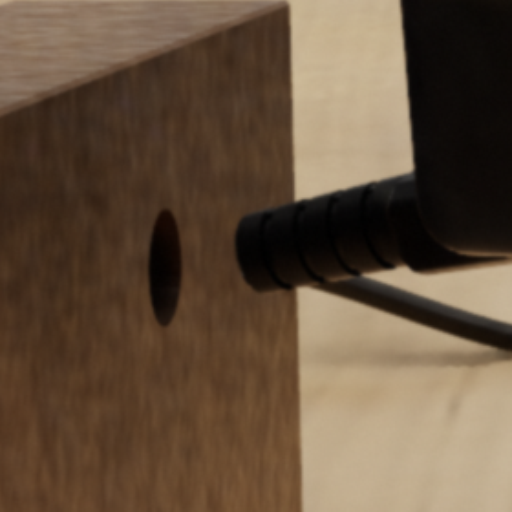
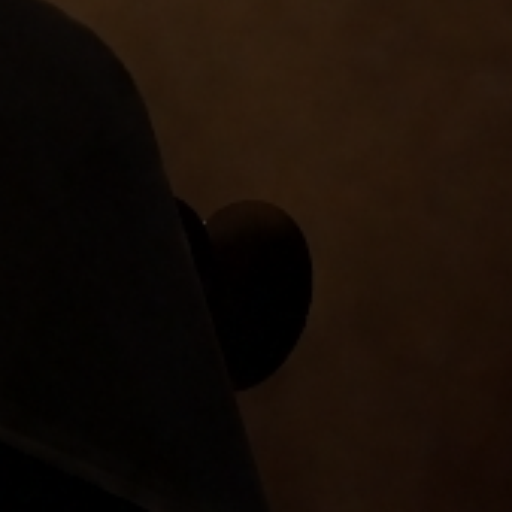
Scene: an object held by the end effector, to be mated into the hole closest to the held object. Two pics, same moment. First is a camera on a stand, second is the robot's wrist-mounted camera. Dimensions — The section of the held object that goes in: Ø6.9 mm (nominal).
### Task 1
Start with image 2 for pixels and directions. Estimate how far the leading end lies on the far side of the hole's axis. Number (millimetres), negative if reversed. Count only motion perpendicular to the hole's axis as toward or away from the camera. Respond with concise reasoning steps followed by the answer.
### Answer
Image 2: leading end at [154, 263], hole at [238, 294]
Image 1: leading end at [252, 255], hole at [165, 267]
Let g be the gap along the axis, d the offset away from image 2's camera, and s the offset downward in image 2
s ≈ -0.1 mm
In image 2 it looks 3.8 mm out along the axis: 0.73 g + 0.69 d = 3.8
In image 1 it looks 6.7 mm out along the axis: 0.96 g + 0.25 d + 0.12 s = 6.7
Solving: g = 7.7 mm, d = -2.6 mm
Answer: -2.6
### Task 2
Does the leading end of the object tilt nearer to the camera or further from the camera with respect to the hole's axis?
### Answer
Further
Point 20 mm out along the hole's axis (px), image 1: [417, 271]
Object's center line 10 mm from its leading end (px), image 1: [365, 229]
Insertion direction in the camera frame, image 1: [-0.94, -0.01, 0.34]
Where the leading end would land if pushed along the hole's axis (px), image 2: [276, 306]
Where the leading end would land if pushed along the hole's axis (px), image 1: [156, 253]
